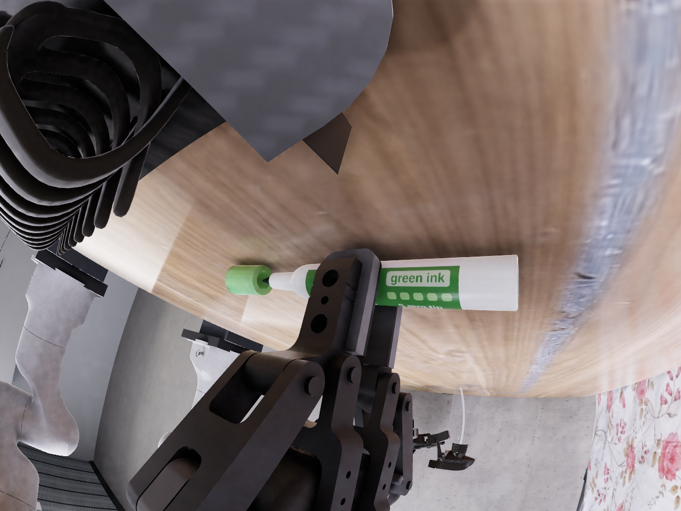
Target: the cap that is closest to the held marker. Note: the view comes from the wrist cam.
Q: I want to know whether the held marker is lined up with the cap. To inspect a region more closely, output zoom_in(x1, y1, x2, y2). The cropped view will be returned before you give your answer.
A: zoom_in(240, 230, 340, 330)
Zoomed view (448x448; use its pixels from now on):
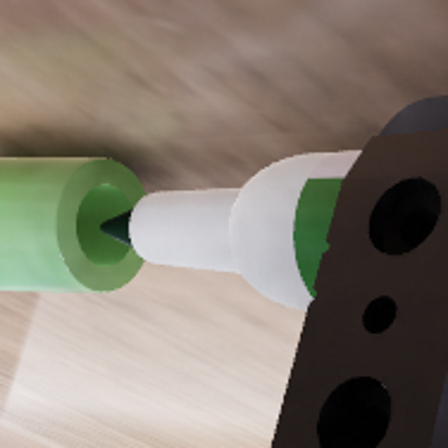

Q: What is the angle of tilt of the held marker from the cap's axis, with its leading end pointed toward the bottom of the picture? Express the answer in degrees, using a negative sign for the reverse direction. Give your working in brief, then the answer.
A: Leading end at [109, 227]
20 mm back along its center line: [232, 230]
If it were straight, that would be at [240, 228]
The difference has a component of 2.5 px toward the bottom of the picture
At about 9.44 px/mm, that's 2.5 / 9.44 = 0.3 mm
Its back end leans asin(0.3 / 20) = 1° that way, so its leading end points toward the top of the picture
=> -1

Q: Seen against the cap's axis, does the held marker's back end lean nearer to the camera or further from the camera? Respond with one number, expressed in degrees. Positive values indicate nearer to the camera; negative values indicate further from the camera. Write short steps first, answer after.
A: If it were straight, the held marker would be seen about 44° from end-on
It's seen about 40° from end-on
Its back end leans 44 - 40 = 4° nearer to the camera, so its leading end points further from the camera
=> 4

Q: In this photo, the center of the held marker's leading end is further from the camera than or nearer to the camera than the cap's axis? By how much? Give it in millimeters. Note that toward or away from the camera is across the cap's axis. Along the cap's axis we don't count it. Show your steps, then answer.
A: Leading end at [109, 227], cap at [106, 225]
Gap along the axis ≈ 1.1 mm
Pushed straight in, it lands at [103, 226]
Its miss has a component of 2.6 px nearer to the camera
Scale that way ≈ 6.16 px/mm
Offset = 2.6 / 6.16 = 0.4 mm
=> Nearer, 0.4 mm

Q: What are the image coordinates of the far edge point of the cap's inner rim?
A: [135, 225]

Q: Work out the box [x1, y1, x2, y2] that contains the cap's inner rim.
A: [75, 184, 135, 266]

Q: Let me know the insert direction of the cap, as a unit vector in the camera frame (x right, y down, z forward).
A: [-0.85, 0.05, 0.52]

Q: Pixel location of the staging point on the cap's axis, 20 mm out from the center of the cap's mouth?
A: [235, 226]

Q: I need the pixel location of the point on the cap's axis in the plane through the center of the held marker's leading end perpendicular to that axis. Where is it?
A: [112, 225]

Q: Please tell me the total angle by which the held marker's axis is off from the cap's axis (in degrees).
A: 4°
